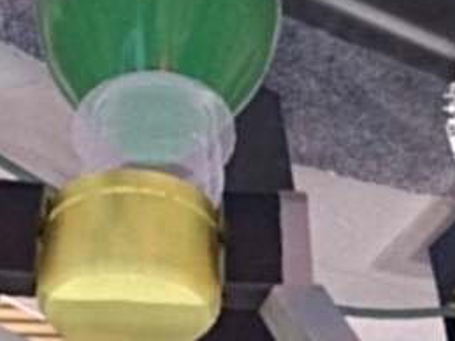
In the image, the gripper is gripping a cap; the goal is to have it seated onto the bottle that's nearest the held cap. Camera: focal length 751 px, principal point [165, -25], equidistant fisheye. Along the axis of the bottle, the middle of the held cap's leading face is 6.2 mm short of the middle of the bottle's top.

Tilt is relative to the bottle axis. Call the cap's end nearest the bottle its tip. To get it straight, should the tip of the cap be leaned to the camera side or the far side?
Lean it 4.1° to the far side.
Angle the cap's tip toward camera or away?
away
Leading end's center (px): [132, 225]
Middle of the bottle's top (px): [151, 200]
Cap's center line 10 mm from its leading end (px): [130, 271]
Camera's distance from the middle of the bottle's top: 14.0 cm
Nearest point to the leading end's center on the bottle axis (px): [150, 225]
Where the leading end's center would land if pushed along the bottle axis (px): [134, 200]
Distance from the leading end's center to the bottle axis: 3.1 mm
